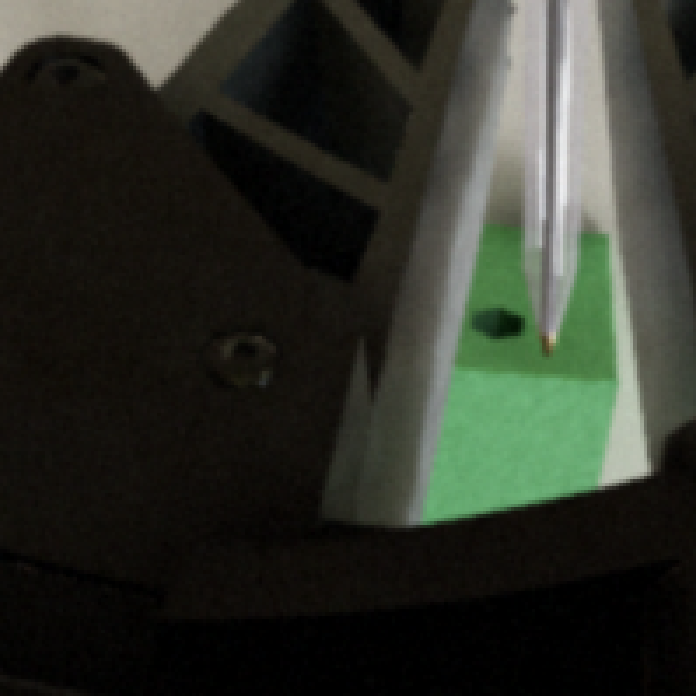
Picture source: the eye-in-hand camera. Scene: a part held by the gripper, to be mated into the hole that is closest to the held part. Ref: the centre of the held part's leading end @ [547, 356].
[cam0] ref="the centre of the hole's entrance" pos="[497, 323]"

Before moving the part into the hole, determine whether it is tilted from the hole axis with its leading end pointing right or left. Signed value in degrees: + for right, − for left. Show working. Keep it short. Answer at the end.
Leading end at [547, 356]
50 mm back along its center line: [555, 72]
If it were straight, that would be at [590, 35]
The difference has a component of 32.0 px left
At about 8.45 px/mm, that's 32.0 / 8.45 = 3.8 mm
Its rear end leans asin(3.8 / 50) = 4° that way, so its leading end points right
Final answer: +4
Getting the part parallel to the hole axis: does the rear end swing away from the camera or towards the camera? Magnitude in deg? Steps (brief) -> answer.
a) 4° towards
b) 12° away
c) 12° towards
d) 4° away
If it were straight, the part would be seen about 53° from end-on
It's seen about 41° from end-on
Its rear end leans 53 - 41 = 12° towards the camera, so its leading end points away from the camera
Final answer: b
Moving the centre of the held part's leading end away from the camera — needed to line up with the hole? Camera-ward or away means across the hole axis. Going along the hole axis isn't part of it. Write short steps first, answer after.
Leading end at [547, 356], hole at [497, 323]
Gap along the axis ≈ 0.6 mm
Pushed straight in, it lands at [546, 359]
Its miss has a component of 30.7 px towards the camera
Scale that way ≈ 3.94 px/mm
Offset = 30.7 / 3.94 = 7.8 mm
Final answer: Yes
